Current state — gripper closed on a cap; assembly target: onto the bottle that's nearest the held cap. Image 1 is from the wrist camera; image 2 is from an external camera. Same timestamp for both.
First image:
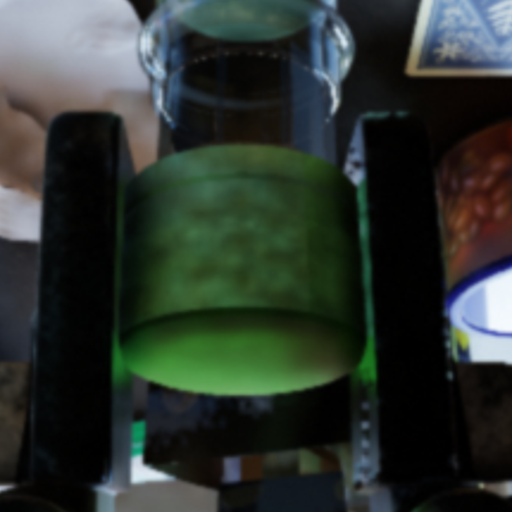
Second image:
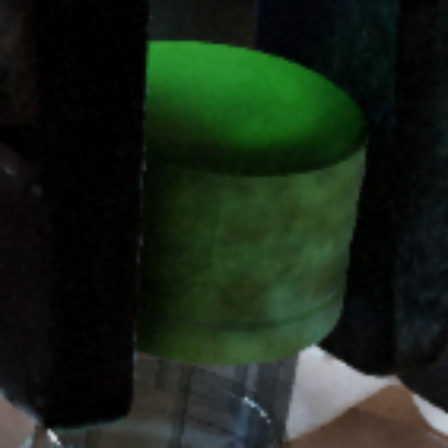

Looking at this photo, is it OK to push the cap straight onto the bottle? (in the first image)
Yes. It's lined up and straight, so guide it straight on.
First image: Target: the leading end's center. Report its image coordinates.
[241, 205]
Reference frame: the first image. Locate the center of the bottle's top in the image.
[243, 188]
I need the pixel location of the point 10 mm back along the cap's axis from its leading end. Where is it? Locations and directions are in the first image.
[241, 289]
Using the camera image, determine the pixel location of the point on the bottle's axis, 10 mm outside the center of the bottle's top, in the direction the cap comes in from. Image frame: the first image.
[242, 270]
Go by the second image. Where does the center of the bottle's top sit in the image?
[184, 310]
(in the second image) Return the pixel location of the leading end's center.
[190, 287]
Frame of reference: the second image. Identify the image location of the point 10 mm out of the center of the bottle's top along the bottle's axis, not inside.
[201, 207]
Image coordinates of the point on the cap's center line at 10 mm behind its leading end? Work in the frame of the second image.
[205, 184]
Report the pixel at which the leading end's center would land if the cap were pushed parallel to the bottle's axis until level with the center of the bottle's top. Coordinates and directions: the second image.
[186, 310]
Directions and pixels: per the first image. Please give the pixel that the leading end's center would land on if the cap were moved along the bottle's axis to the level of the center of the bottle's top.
[241, 187]
